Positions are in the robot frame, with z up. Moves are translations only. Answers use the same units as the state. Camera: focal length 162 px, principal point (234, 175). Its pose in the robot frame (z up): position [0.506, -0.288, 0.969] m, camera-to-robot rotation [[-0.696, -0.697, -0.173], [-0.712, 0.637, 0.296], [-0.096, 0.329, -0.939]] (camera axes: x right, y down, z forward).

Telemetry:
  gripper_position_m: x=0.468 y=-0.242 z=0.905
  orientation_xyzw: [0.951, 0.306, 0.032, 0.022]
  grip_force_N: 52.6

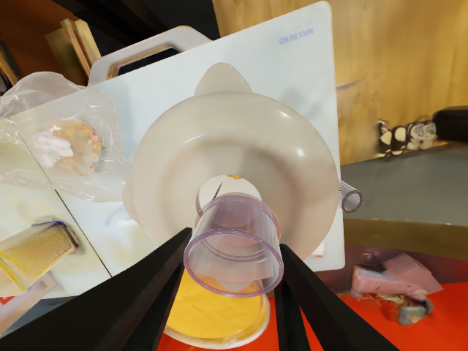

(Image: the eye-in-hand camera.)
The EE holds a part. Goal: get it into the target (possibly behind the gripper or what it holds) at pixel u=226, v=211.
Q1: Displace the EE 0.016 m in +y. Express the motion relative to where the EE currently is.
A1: x=0.000 y=0.016 z=0.000

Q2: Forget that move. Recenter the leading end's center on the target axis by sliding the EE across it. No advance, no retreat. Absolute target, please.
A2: x=0.475 y=-0.238 z=0.905
